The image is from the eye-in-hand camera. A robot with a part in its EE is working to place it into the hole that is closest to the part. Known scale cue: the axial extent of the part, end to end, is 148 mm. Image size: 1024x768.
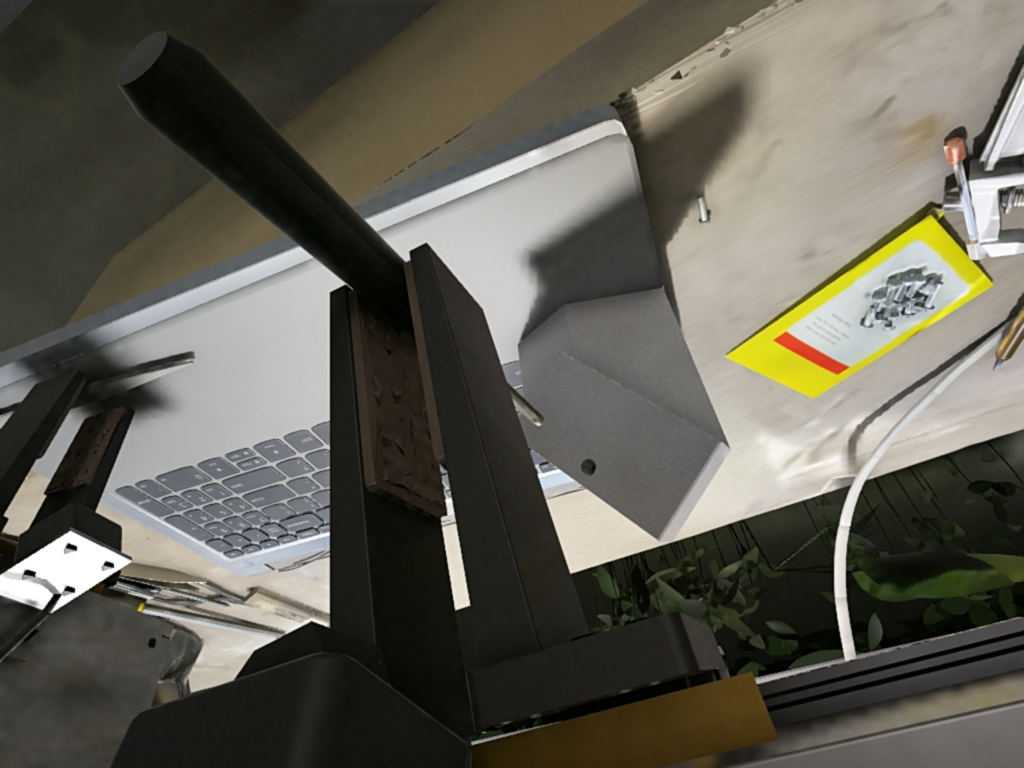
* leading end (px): (543, 424)
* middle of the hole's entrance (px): (588, 467)
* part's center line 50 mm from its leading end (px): (479, 365)
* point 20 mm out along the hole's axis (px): (565, 459)
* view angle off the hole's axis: 23°
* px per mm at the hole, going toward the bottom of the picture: 2.7
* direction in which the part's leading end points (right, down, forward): [0.39, 0.38, 0.84]
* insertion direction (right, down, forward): [0.50, 0.25, 0.83]
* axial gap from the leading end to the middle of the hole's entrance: 21.1 mm
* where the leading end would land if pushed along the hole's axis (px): (568, 434)
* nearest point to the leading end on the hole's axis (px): (564, 459)
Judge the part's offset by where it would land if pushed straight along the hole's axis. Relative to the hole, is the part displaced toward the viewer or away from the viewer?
Away from the viewer
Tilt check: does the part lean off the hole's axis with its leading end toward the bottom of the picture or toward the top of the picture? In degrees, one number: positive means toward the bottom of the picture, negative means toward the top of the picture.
9
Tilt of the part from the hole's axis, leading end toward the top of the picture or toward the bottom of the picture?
down
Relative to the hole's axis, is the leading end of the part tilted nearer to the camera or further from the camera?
further
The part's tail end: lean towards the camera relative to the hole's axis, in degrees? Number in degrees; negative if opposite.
3
